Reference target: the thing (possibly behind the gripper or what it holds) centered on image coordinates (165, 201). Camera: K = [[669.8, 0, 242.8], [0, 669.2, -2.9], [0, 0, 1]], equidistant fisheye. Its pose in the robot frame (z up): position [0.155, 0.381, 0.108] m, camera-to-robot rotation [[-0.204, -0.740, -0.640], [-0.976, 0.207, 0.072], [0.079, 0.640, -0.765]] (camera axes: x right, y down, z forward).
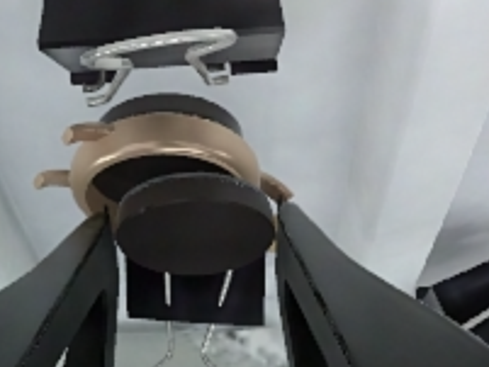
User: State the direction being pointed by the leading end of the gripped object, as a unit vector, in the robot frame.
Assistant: [0.01, -0.01, -1.00]

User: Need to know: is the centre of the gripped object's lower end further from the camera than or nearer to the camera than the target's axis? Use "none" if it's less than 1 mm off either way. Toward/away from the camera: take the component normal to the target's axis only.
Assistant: further

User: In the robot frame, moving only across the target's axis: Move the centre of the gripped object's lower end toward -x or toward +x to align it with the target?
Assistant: +x

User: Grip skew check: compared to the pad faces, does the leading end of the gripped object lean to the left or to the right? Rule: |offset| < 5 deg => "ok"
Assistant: ok

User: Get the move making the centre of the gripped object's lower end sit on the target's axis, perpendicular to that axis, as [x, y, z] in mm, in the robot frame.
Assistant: [6.3, 4.9, 0.0]

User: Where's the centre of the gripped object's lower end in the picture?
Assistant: (194, 214)

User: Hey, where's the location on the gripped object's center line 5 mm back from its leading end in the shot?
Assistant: (195, 233)

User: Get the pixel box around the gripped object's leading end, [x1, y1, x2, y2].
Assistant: [118, 171, 271, 249]

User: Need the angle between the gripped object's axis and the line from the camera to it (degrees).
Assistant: 59

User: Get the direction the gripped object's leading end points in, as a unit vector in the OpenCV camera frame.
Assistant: [-0.07, -0.65, 0.76]

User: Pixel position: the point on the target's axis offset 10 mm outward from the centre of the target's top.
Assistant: (165, 241)

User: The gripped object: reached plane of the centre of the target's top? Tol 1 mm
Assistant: yes

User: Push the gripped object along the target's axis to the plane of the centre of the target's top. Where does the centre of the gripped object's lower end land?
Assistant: (194, 212)
